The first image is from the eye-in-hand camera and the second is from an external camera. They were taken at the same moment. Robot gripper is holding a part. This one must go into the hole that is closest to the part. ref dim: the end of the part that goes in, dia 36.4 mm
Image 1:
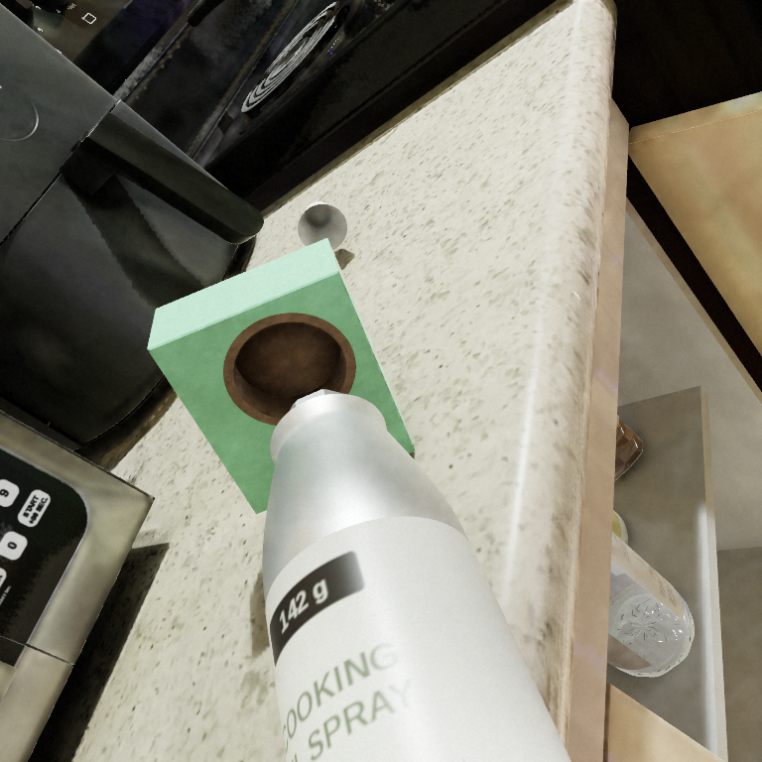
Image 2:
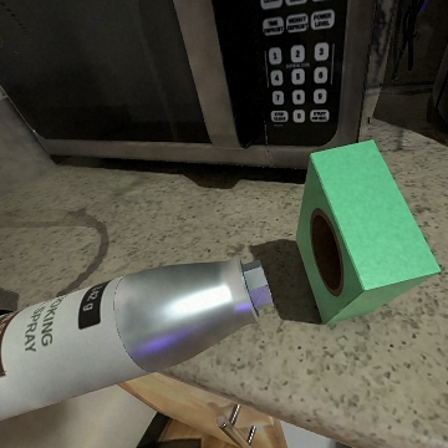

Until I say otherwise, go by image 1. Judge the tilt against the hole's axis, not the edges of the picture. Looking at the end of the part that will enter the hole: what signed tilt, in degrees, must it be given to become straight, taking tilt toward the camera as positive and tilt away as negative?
-4.6°
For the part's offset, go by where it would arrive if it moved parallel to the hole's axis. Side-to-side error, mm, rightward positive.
7.8 mm
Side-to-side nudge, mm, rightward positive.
-7.8 mm
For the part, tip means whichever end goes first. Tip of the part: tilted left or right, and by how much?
Left by 3.8°
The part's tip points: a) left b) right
a
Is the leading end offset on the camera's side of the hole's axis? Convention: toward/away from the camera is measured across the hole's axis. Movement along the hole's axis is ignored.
Yes
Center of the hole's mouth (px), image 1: (290, 372)
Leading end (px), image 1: (322, 420)
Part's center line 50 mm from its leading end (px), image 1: (358, 540)
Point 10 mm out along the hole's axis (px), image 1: (292, 387)
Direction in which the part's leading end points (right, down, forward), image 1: [-0.25, -0.58, 0.77]
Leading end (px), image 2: (266, 282)
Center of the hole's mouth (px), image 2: (324, 253)
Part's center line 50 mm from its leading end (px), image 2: (175, 311)
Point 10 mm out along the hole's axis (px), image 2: (306, 257)
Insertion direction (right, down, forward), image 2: [0.97, -0.24, 0.04]
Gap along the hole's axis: 33.5 mm
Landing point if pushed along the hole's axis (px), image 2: (329, 267)
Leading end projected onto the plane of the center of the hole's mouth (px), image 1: (312, 366)
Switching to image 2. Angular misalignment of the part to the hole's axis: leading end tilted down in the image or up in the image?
Up
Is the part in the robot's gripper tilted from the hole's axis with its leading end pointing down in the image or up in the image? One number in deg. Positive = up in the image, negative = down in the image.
4.1
